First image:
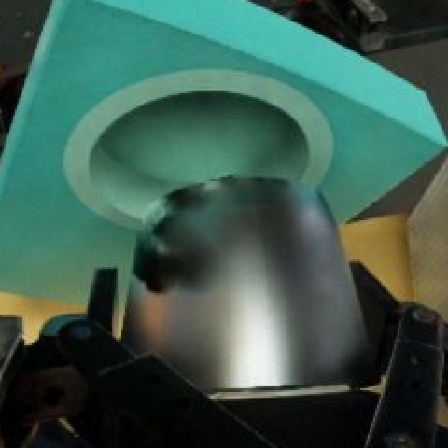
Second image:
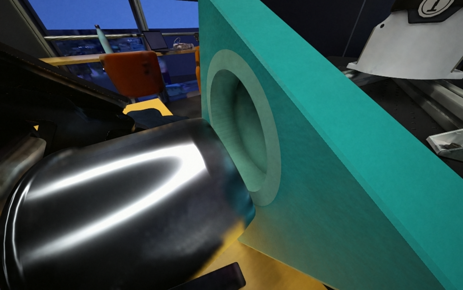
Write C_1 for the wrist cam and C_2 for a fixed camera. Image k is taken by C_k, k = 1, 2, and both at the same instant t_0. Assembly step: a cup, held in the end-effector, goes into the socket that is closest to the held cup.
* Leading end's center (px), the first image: (235, 208)
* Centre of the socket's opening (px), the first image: (200, 170)
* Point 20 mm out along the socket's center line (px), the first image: (205, 228)
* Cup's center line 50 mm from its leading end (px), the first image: (243, 372)
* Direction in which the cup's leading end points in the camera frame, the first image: [0.00, -0.96, 0.28]
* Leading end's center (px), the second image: (227, 164)
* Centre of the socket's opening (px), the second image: (230, 134)
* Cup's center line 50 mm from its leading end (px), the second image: (137, 215)
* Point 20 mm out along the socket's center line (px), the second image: (196, 144)
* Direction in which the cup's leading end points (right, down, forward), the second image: [0.87, -0.46, 0.18]
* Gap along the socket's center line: 7.4 mm
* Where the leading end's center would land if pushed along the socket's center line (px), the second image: (239, 160)
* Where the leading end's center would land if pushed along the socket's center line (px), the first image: (232, 189)

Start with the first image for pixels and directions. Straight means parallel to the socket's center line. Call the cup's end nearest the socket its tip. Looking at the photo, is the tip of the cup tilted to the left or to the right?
To the right.

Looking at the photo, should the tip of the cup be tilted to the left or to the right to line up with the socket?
To the left.

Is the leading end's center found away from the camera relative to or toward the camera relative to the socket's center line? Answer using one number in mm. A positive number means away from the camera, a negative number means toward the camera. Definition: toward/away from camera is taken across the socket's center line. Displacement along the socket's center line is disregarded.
12.1

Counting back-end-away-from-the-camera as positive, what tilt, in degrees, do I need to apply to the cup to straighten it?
-13 degrees

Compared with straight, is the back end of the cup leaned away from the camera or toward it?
Away from the camera
